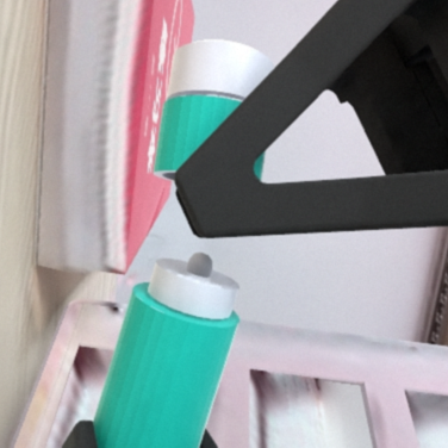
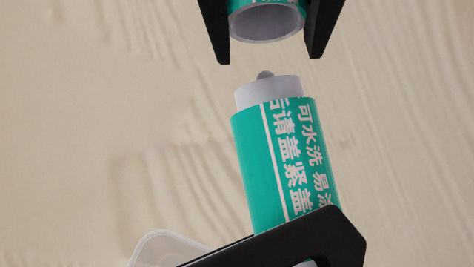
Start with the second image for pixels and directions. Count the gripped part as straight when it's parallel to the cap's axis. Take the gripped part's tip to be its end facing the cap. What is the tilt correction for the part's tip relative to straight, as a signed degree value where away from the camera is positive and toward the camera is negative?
+9.5°
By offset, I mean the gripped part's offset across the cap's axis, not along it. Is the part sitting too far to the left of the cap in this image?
Yes
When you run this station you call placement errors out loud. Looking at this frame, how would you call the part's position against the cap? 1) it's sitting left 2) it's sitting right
1
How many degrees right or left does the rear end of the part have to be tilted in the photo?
6.4° left.
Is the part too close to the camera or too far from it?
Too close
